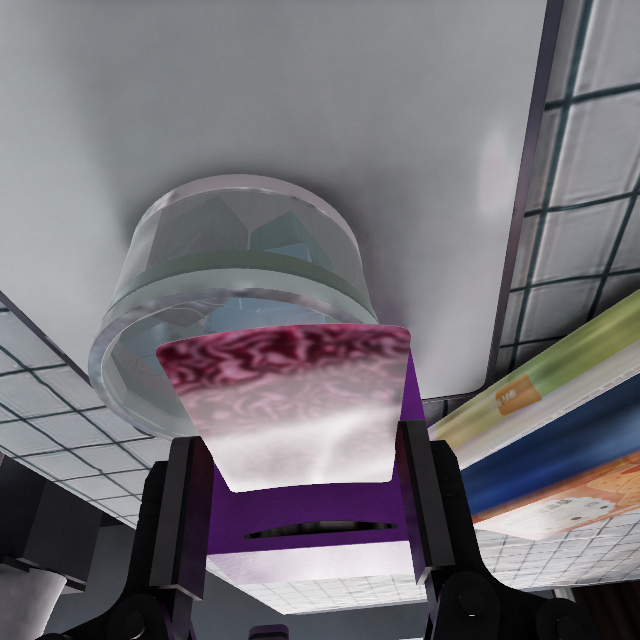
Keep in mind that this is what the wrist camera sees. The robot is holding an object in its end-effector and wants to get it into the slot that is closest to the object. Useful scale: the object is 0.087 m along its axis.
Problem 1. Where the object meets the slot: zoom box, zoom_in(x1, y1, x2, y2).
zoom_in(180, 290, 490, 600)
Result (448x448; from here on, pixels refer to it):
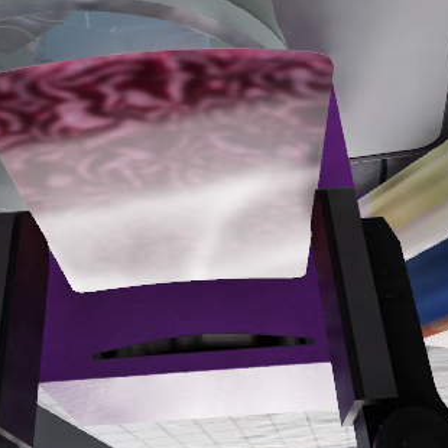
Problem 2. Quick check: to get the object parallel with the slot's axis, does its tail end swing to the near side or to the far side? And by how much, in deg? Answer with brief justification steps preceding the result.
If it were straight, the object would be seen about 21° from end-on
It's seen about 22° from end-on
Its tail end leans 22 - 21 = 1° to the far side, so its leading end points to the near side
Final answer: Near side, 1°
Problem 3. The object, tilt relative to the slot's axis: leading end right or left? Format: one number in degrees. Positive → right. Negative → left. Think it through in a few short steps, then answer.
Leading end at (189, 282)
50 mm back along its center line: (170, 180)
If it were straight, that would be at (166, 185)
The difference has a component of 4.3 px right
At about 5.31 px/mm, that's 4.3 / 5.31 = 0.8 mm
Its tail end leans asin(0.8 / 50) = 1° that way, so its leading end points left
Final answer: -1
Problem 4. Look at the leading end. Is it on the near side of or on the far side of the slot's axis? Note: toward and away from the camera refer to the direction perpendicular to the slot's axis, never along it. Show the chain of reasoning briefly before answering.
Leading end at (189, 282), slot at (202, 342)
Gap along the axis ≈ 39.1 mm
Pushed straight in, it lands at (201, 332)
Its miss has a component of 10.6 px to the far side
Scale that way ≈ 3.61 px/mm
Offset = 10.6 / 3.61 = 2.9 mm
Final answer: Far side
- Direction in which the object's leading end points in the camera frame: [0.06, 0.65, 0.76]
